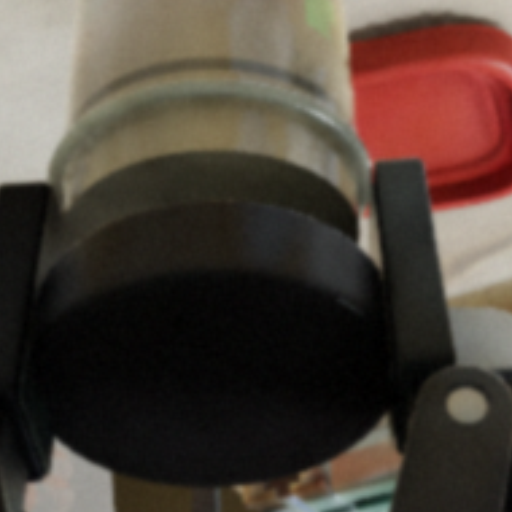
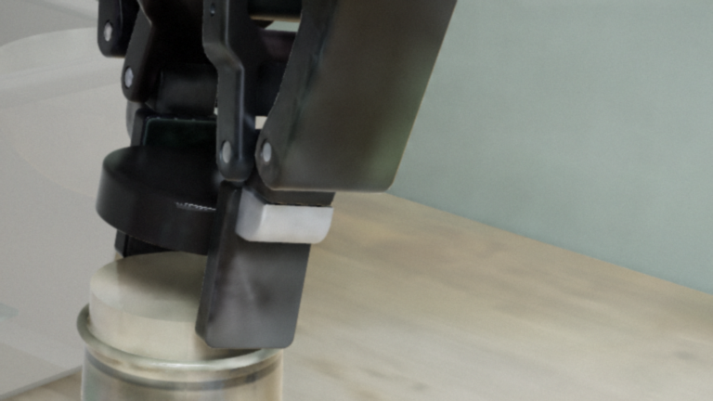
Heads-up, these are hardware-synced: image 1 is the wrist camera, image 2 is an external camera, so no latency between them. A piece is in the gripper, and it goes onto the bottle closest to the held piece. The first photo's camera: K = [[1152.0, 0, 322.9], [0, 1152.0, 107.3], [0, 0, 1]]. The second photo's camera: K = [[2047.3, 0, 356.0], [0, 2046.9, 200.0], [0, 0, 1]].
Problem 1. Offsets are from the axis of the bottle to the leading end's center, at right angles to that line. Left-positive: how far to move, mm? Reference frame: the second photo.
2.9 mm
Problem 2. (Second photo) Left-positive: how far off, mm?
-2.9 mm
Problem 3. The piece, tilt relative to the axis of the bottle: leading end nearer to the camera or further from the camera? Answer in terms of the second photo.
Nearer
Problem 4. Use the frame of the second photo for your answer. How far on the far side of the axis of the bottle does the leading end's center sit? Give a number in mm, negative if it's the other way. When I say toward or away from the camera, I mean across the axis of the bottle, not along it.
+0.5
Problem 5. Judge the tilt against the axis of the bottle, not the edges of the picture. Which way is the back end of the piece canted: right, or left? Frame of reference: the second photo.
It's canted right.
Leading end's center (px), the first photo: [215, 322]
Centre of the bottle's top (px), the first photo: [212, 243]
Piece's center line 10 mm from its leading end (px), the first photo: [215, 382]
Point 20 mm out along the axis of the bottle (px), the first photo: [213, 361]
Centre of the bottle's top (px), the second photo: [186, 285]
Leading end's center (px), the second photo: [201, 222]
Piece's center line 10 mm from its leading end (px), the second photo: [208, 182]
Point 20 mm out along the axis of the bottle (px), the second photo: [189, 204]
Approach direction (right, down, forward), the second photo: [-0.07, 0.94, 0.33]
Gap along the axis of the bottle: 15.5 mm
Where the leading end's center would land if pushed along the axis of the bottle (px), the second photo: [198, 284]
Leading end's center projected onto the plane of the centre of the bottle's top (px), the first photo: [215, 231]
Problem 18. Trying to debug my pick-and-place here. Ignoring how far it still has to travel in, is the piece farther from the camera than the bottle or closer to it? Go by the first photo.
Closer
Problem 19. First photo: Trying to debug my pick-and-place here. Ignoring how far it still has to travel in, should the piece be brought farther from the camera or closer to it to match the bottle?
Farther
